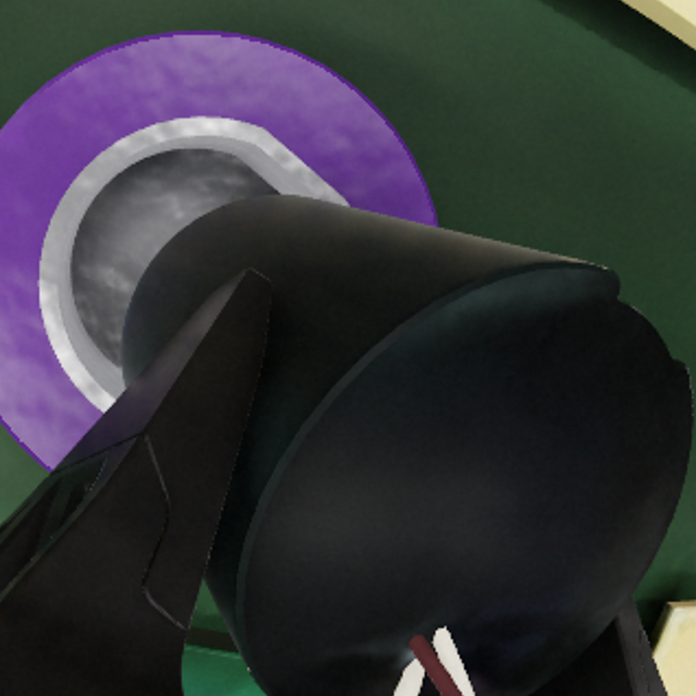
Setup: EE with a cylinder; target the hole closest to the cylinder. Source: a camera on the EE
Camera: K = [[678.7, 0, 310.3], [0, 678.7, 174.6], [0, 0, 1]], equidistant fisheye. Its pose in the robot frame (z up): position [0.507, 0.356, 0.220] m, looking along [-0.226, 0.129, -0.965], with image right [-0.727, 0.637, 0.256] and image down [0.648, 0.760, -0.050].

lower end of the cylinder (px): (269, 343)
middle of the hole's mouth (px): (207, 285)
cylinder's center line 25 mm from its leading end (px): (306, 374)
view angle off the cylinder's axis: 25°
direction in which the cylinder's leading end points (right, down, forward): [-0.38, -0.05, 0.92]
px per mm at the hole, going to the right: 3.8
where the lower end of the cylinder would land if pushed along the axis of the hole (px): (262, 336)
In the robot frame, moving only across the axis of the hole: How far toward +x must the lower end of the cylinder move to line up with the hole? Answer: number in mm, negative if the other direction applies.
+1.8
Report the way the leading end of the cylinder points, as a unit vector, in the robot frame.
[0.03, -0.16, -0.99]
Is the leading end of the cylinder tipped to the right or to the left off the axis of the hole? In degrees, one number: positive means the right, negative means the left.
-7
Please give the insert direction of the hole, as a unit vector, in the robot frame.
[0.00, 0.00, -1.00]
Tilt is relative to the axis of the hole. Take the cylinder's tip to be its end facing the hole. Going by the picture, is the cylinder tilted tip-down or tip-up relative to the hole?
tip-up
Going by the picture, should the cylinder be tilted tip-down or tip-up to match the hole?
tip-down
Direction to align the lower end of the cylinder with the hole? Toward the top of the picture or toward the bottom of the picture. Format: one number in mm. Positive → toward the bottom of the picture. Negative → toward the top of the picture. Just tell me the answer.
-14.0
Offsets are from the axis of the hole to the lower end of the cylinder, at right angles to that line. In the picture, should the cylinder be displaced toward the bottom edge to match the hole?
No
